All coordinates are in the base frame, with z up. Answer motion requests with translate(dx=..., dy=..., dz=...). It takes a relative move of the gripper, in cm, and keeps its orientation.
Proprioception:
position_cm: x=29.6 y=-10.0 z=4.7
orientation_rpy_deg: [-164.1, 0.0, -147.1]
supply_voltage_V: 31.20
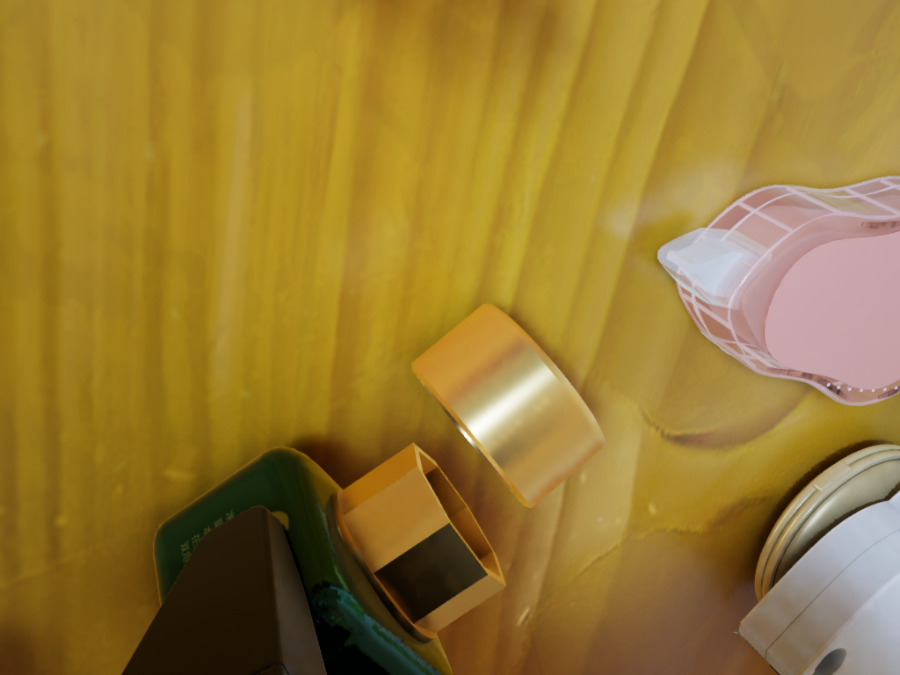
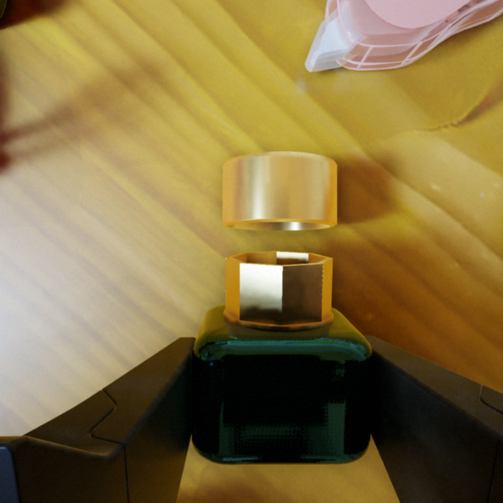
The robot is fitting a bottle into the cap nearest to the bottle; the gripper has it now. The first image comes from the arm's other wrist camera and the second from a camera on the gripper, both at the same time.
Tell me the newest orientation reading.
[-164.1, 0.0, -147.1]
